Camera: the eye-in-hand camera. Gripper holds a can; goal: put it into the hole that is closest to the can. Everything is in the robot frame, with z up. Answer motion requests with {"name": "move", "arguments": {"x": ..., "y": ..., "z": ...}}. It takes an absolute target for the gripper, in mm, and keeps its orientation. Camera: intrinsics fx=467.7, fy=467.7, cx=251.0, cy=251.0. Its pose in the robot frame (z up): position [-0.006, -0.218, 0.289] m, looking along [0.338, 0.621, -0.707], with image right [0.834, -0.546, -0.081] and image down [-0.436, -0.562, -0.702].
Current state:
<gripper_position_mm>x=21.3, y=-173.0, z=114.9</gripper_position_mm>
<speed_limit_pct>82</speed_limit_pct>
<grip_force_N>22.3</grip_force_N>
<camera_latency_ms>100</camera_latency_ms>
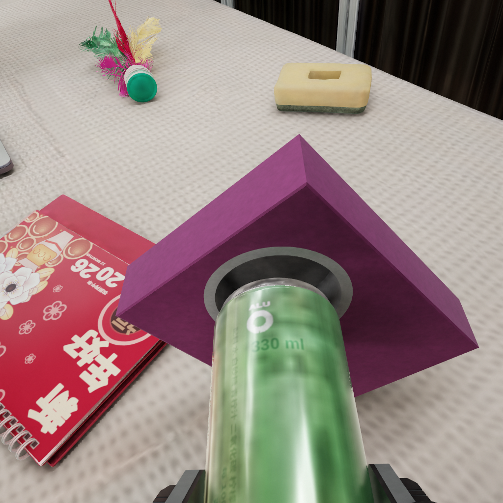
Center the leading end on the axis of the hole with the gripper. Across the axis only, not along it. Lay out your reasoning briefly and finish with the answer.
Now at x=21.3, y=-173.0, z=114.9
Move by x=1.2, y=-0.7, z=3.8
x: 21.3 + 1.2 = 22.5
y: -173.0 - 0.7 = -173.7
z: 114.9 + 3.8 = 118.7
So: {"name": "move", "arguments": {"x": 22.5, "y": -173.7, "z": 118.7}}
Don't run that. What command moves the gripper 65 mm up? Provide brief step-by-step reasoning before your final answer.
Now at x=21.3, y=-173.0, z=114.9
Move by x=0.0, y=0.0, z=65.0
x: 21.3 + 0.0 = 21.3
y: -173.0 + 0.0 = -173.0
z: 114.9 + 65.0 = 179.9
So: {"name": "move", "arguments": {"x": 21.3, "y": -173.0, "z": 179.9}}
